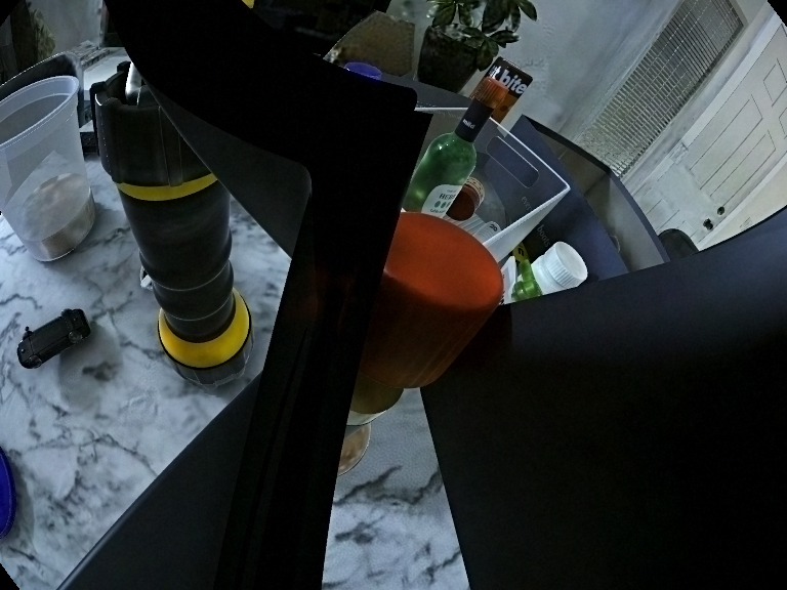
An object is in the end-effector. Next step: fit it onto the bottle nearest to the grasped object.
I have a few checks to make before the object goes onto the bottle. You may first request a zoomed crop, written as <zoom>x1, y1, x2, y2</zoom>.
<zoom>220, 130, 520, 430</zoom>
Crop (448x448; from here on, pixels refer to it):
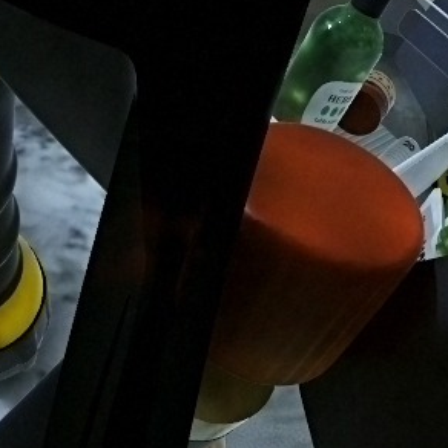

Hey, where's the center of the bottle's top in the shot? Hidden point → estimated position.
(218, 363)

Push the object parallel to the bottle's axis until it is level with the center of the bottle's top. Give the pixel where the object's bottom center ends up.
(222, 355)

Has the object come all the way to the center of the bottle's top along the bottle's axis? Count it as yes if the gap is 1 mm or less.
no

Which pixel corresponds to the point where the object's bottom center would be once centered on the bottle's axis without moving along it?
(259, 316)

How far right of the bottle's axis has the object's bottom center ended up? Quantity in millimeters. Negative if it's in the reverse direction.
+0.5

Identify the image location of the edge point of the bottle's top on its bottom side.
(216, 424)

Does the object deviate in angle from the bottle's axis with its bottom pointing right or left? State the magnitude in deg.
right, 1°

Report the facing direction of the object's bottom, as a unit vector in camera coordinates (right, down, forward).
[-0.33, 0.67, 0.67]

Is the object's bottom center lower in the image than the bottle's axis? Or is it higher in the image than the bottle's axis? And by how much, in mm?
higher, 1.5 mm

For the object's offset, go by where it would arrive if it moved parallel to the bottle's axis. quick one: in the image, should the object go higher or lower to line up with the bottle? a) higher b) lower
b

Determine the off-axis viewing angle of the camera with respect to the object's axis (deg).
42°

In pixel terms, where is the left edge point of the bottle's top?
(156, 353)

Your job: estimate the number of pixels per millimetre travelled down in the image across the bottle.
5.7

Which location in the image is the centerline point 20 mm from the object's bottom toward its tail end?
(326, 196)

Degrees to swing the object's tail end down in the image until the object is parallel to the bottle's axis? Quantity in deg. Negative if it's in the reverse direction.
+10

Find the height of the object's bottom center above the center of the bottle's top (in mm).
18.7 mm

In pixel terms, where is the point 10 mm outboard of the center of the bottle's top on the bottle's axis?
(238, 341)

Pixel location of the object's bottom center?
(262, 307)

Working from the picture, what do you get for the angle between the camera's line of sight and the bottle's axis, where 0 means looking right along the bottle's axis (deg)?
25°
